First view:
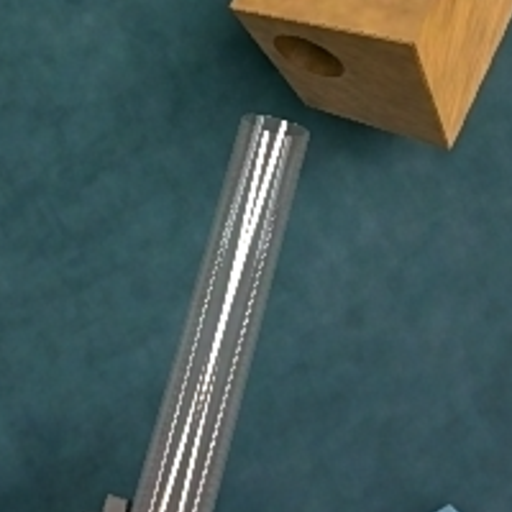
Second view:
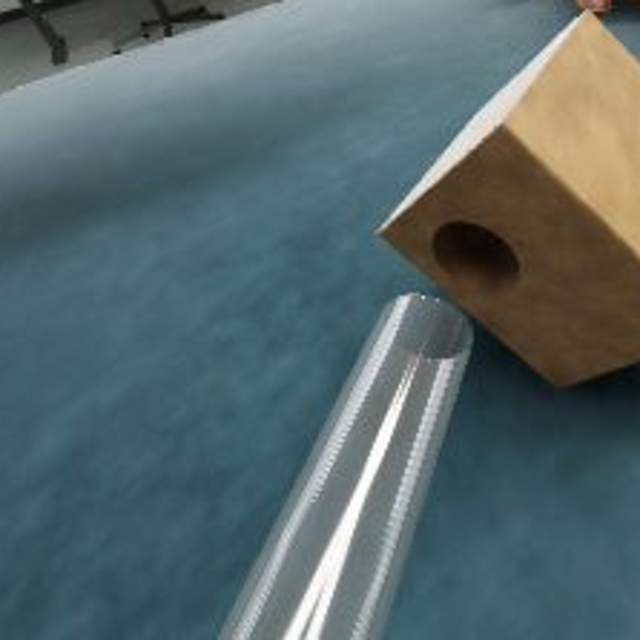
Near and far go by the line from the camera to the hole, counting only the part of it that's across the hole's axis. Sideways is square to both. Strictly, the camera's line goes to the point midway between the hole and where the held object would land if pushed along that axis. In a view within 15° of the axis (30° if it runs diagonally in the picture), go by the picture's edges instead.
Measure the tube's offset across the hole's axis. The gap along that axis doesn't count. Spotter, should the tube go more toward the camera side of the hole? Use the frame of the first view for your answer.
No
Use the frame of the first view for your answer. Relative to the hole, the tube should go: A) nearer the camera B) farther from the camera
B
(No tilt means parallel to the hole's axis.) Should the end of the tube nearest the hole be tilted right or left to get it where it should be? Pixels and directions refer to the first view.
right
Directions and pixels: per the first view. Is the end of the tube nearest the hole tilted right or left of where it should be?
left
